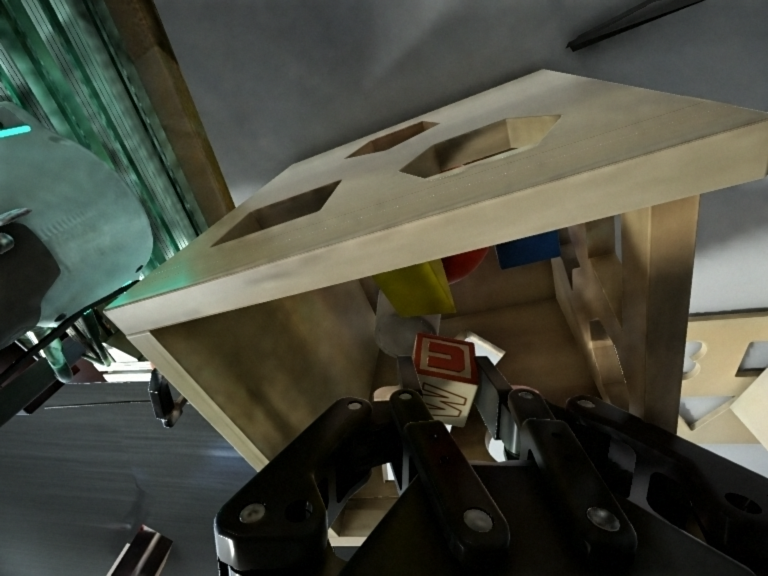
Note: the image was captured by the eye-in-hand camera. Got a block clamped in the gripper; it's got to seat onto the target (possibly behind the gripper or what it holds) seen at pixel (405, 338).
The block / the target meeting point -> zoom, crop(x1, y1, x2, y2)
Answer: crop(350, 250, 560, 460)
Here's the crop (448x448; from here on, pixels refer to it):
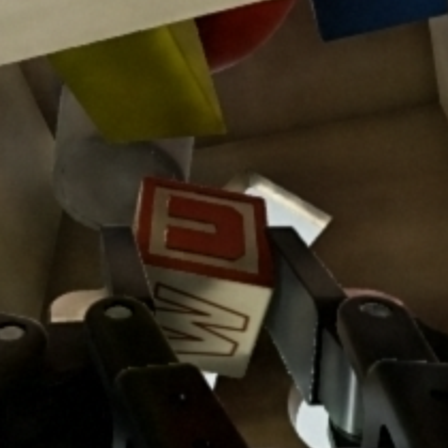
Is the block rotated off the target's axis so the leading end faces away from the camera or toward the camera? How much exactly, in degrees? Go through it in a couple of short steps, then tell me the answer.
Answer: If it were straight, the block would be seen about 45° from end-on
It's seen about 41° from end-on
Its back end leans 45 - 41 = 4° toward the camera, so its leading end points away from the camera
So: away, 4 deg
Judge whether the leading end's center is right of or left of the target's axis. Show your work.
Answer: Leading end at (192, 230), target at (117, 188)
Gap along the axis ≈ 15.6 mm
Pushed straight on, it lands at (193, 188)
Its miss has a component of 75.0 px right
Scale that way ≈ 3.71 px/mm
Offset = 75.0 / 3.71 = 20.2 mm
So: right
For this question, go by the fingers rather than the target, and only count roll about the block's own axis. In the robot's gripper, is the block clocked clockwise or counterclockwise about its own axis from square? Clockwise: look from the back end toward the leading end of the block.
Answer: clockwise
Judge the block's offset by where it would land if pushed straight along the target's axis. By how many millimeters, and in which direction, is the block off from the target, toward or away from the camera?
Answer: 2.0 mm toward the camera
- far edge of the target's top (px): (116, 236)
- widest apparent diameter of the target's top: 137 px
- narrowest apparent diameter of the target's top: 101 px
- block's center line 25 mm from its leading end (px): (191, 306)
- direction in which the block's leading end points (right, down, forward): [0.15, -0.50, 0.85]
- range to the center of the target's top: 20.6 cm
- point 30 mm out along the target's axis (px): (107, 272)
